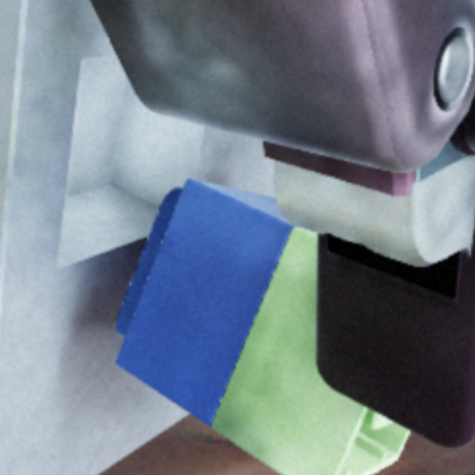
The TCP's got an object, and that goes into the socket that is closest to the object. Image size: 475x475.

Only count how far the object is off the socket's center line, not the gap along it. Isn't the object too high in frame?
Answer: No
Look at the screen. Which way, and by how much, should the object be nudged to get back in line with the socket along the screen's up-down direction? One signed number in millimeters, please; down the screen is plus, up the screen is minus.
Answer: -14.3 mm
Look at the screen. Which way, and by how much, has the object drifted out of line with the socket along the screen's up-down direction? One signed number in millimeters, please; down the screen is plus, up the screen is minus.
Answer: +14.3 mm
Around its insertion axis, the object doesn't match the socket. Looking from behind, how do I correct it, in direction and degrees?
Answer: Counter-clockwise by 18°
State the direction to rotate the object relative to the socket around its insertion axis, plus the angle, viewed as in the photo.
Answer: counterclockwise, 18°
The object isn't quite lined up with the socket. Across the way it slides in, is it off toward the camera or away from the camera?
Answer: away
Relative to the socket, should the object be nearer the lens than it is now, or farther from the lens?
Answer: Nearer
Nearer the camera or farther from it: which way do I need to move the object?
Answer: Nearer the camera.
